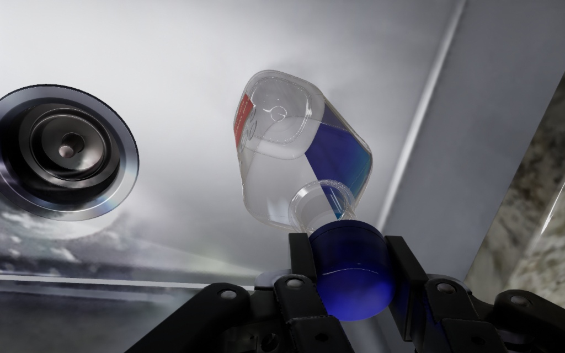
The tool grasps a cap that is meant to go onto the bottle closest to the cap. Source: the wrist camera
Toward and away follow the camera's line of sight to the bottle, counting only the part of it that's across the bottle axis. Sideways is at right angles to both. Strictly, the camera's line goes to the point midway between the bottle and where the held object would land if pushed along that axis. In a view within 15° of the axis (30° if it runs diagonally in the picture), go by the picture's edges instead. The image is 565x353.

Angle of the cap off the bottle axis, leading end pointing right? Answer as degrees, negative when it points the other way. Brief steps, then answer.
Leading end at (344,250)
20 mm back along its center line: (351,291)
If it were straight, that would be at (360,285)
The difference has a component of 11.2 px left
At about 2.94 px/mm, that's 11.2 / 2.94 = 3.8 mm
Its tail end leans asin(3.8 / 20) = 11° that way, so its leading end points right
=> 11

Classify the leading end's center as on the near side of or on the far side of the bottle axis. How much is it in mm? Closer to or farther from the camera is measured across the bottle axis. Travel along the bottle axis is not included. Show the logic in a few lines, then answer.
Leading end at (344,250), bottle at (332,234)
Gap along the axis ≈ 20.5 mm
Pushed straight on, it lands at (331,222)
Its miss has a component of 12.0 px to the near side
Scale that way ≈ 1.92 px/mm
Offset = 12.0 / 1.92 = 6.2 mm
=> near side, 6.2 mm

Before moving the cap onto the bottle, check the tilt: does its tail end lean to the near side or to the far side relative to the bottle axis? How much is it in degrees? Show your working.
Leading end at (344,250)
20 mm back along its center line: (351,291)
If it were straight, that would be at (360,285)
The difference has a component of 2.7 px to the far side
At about 2.2 px/mm, that's 2.7 / 2.2 = 1.2 mm
Its tail end leans asin(1.2 / 20) = 3° that way, so its leading end points to the near side
=> far side, 3 degrees
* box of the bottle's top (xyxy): [303, 209, 361, 259]
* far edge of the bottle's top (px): (342,256)
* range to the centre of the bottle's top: 18.9 cm
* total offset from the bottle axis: 6.4 mm
